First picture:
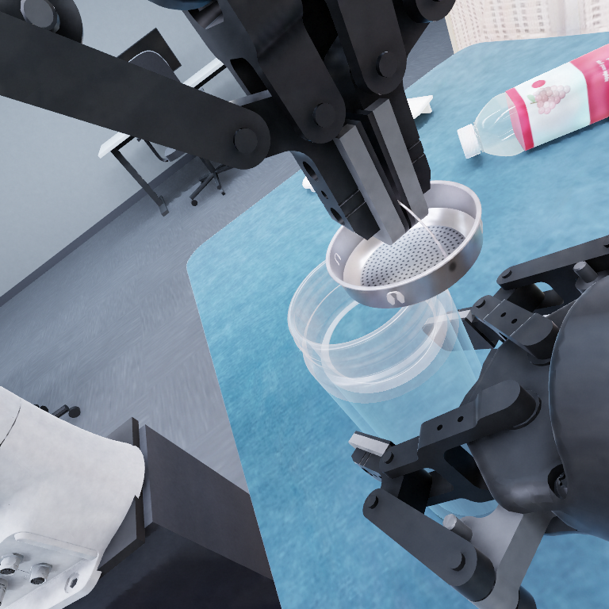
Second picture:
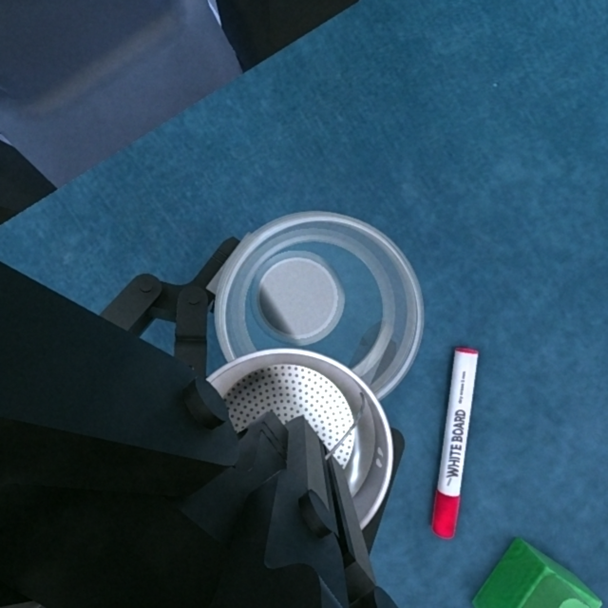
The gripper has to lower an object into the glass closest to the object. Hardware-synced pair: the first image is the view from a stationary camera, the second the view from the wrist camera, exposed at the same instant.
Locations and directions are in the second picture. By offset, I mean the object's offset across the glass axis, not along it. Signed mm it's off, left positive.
11.7 mm
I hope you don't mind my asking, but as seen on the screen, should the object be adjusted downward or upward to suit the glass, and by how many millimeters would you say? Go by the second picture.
Upward, 29.9 mm
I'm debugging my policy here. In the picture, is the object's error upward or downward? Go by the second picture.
Downward
